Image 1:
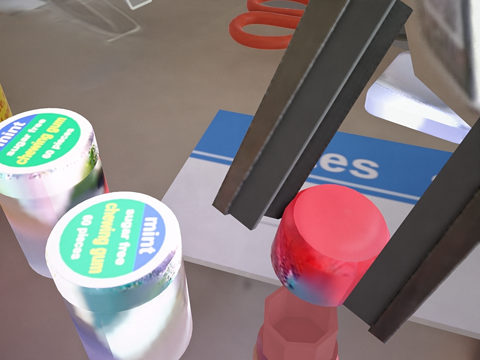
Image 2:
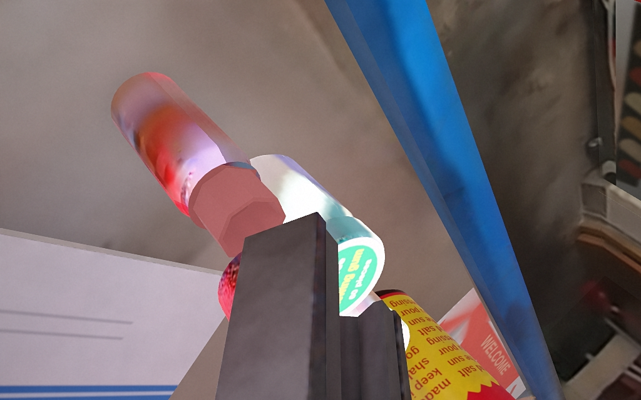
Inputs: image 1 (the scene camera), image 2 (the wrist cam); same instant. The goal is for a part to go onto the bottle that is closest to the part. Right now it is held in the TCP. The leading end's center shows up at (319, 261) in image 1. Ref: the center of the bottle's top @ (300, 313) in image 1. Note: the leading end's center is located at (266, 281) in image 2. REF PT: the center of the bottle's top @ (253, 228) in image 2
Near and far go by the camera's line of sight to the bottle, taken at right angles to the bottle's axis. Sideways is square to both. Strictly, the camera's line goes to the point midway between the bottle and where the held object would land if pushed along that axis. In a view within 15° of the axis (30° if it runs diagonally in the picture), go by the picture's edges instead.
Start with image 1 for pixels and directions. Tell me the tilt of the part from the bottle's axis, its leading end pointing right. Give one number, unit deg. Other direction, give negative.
-11

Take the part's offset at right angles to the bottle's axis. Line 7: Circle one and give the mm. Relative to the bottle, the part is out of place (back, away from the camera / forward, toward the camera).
Back, away from the camera, 6.2 mm

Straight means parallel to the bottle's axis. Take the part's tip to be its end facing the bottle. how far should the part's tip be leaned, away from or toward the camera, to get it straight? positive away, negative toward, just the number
-3°

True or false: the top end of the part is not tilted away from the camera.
True
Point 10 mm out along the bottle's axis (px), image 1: (302, 294)
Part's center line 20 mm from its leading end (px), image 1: (341, 219)
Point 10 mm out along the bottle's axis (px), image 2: (269, 247)
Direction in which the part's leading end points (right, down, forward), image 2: [-0.45, -0.45, 0.77]
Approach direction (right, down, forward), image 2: [-0.57, -0.54, 0.62]
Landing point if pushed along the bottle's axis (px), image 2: (235, 243)
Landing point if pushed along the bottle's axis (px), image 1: (314, 298)
